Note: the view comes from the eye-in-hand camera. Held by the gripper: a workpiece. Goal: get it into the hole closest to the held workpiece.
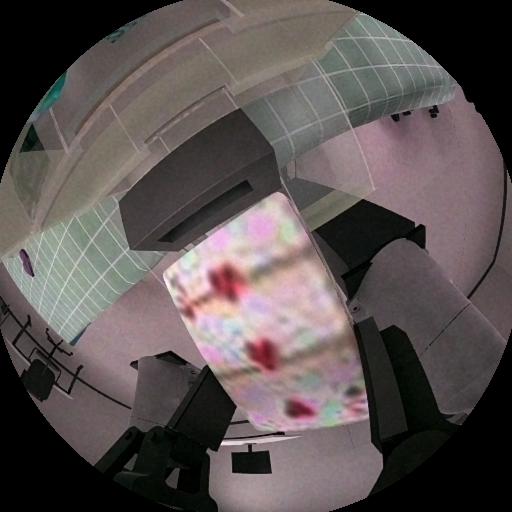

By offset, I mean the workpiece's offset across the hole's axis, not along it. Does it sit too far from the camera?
No.
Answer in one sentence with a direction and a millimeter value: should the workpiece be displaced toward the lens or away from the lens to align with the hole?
It should be displaced 33 mm away from the lens.
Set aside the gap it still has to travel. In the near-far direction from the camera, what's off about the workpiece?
It's too near the camera.
